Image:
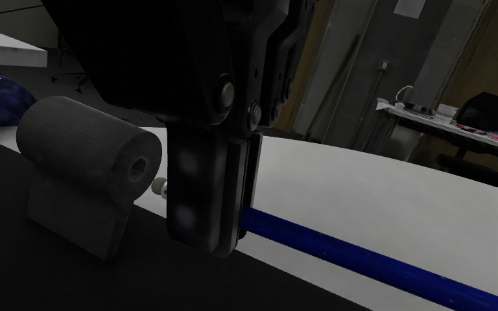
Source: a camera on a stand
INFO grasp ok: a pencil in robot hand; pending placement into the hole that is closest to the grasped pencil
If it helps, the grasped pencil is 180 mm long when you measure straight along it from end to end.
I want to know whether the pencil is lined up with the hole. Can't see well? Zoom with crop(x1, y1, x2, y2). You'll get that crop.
crop(90, 120, 190, 220)
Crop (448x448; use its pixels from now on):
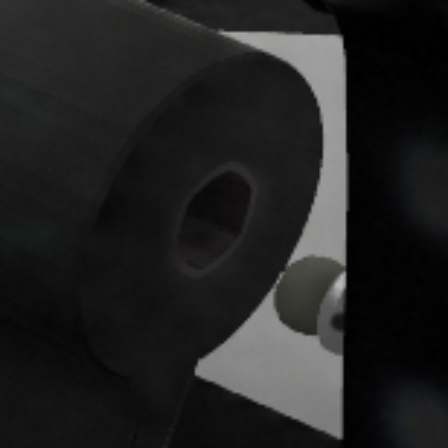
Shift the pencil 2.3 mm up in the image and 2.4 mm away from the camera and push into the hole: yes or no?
No. That move goes the wrong way. Tilt the pencil's back end 4.0° down in the image and 2.9° away from the camera, pivoting on its leading end. Shift the pencil 2.3 mm up in the image and 2.4 mm toward the camera. Then push it straight in.
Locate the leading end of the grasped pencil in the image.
(284, 284)
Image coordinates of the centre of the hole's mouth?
(215, 219)
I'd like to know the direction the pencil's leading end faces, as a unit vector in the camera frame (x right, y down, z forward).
[-0.92, -0.28, 0.28]
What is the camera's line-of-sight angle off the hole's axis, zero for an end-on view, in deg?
58.2°
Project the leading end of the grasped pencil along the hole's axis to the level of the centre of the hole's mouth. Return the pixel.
(216, 252)
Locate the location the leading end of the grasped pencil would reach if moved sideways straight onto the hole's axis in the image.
(284, 251)
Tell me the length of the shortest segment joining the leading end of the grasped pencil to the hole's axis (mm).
3.3 mm
